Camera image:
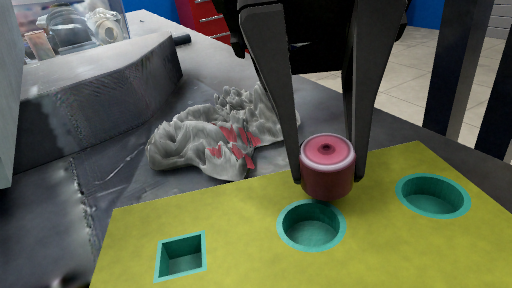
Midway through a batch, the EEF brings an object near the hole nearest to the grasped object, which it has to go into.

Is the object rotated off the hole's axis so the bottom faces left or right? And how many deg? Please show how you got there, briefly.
Bottom at x=326, y=179
20 mm back along its center line: x=326, y=149
If it were straight, that would be at x=325, y=145
The difference has a component of 0.4 px right
At about 2.3 px/mm, that's 0.4 / 2.3 = 0.2 mm
Its upper end leans asin(0.2 / 20) = 1° that way, so its bottom points left
Final answer: 1 degree left

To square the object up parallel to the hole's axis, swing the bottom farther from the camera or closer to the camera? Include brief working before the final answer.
If it were straight, the object would be seen about 50° from end-on
It's seen about 42° from end-on
Its upper end leans 50 - 42 = 8° closer to the camera, so its bottom points farther from the camera
Final answer: Closer

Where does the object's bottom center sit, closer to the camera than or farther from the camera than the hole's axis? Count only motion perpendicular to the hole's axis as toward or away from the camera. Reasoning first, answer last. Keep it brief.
Bottom at x=326, y=179, hole at x=310, y=223
Gap along the axis ≈ 11.9 mm
Pushed straight in, it lands at x=326, y=198
Its miss has a component of 25.3 px farther from the camera
Scale that way ≈ 1.5 px/mm
Offset = 25.3 / 1.5 = 16.9 mm
Final answer: Farther

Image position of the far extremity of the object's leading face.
x=325, y=161

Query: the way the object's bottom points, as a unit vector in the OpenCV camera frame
[0.14, 0.76, 0.64]

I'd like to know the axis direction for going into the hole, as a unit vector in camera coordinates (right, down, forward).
[0.14, 0.83, 0.53]

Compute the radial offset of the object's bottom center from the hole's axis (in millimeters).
18.6
